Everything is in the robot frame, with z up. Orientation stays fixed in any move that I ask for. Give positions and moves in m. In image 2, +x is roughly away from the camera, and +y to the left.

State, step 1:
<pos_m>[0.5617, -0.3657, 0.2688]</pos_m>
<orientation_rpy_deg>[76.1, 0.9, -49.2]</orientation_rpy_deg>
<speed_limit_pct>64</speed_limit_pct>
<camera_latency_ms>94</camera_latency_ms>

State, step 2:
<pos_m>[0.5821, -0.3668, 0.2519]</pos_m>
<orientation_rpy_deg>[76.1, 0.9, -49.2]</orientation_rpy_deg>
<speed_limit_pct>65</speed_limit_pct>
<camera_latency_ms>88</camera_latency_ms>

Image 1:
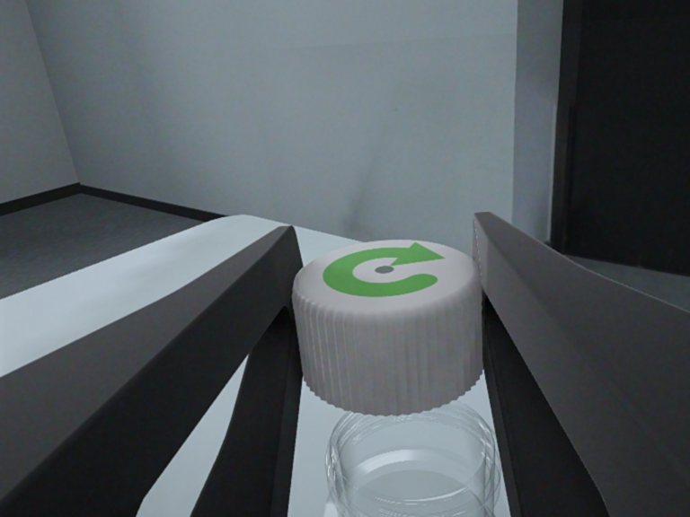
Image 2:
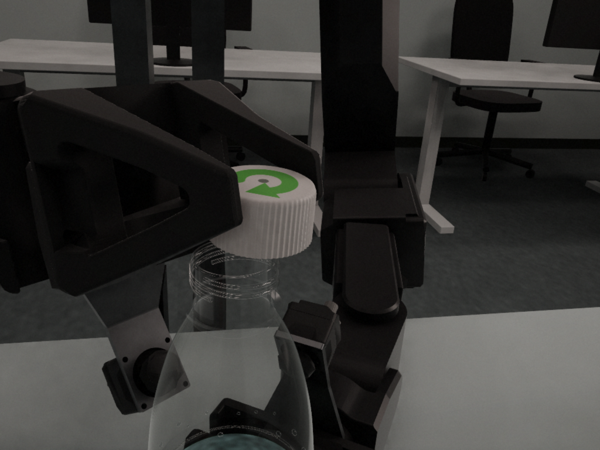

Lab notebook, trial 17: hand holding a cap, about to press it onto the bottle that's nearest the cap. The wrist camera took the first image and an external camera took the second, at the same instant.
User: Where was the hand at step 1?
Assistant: [0.5617, -0.3657, 0.2688]
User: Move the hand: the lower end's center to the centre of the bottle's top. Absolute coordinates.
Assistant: [0.5869, -0.3593, 0.2417]
